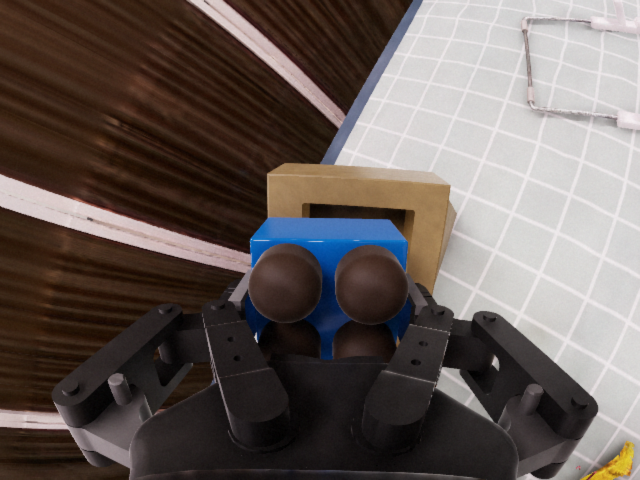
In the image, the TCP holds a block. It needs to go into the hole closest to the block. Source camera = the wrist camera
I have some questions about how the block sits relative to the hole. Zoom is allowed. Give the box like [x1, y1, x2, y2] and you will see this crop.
[190, 150, 460, 420]
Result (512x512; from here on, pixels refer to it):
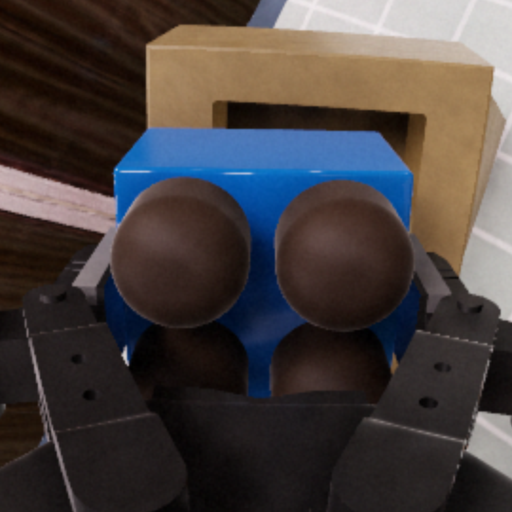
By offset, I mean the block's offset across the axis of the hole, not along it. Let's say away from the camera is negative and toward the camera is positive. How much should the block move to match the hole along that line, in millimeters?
+1.3 mm
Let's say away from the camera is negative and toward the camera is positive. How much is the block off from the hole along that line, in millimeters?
-1.3 mm
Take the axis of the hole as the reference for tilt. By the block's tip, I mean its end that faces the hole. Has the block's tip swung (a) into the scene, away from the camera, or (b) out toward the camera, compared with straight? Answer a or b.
a
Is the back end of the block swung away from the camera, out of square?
No
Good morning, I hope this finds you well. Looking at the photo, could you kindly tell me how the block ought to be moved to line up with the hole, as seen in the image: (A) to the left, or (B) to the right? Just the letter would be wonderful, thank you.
B
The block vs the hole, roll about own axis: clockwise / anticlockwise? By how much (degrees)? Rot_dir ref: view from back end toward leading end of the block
1.3° anticlockwise
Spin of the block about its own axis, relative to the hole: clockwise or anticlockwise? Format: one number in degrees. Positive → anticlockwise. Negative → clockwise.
+1.3
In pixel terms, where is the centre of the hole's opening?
(313, 205)
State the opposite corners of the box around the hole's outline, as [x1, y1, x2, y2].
[211, 100, 427, 298]
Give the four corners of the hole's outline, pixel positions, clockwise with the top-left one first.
(212, 100), (427, 114), (400, 298), (211, 284)
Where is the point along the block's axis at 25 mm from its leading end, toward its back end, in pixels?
(261, 279)
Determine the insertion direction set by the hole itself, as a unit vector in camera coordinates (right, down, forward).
[0.11, -0.36, 0.93]
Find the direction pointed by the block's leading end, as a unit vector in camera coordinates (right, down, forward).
[0.03, -0.28, 0.96]
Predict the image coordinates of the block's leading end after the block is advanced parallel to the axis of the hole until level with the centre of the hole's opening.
(268, 204)
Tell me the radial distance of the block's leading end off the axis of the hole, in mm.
13.7
